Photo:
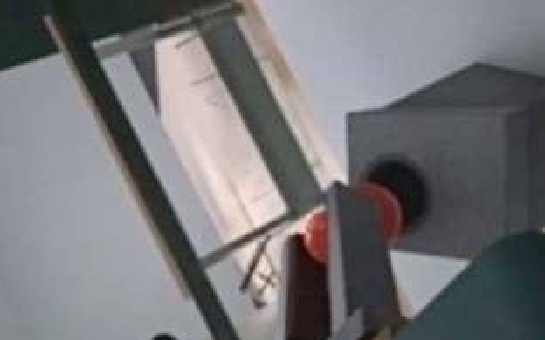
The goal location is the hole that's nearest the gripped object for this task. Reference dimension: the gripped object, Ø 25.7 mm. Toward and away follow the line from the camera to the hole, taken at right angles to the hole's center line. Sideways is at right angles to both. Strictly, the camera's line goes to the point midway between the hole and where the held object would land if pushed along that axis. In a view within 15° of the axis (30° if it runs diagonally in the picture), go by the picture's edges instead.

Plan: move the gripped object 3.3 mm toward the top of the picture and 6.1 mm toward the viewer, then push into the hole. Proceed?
Yes. It's already straight, so go ahead.
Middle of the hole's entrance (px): [394, 194]
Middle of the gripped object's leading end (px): [375, 213]
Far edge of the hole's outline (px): [368, 208]
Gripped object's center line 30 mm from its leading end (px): [332, 235]
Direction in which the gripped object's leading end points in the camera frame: [0.44, -0.06, 0.90]
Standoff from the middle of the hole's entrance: 8.6 mm
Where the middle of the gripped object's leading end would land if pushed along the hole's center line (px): [386, 208]
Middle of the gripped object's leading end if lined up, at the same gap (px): [384, 199]
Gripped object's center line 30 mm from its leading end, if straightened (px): [332, 236]
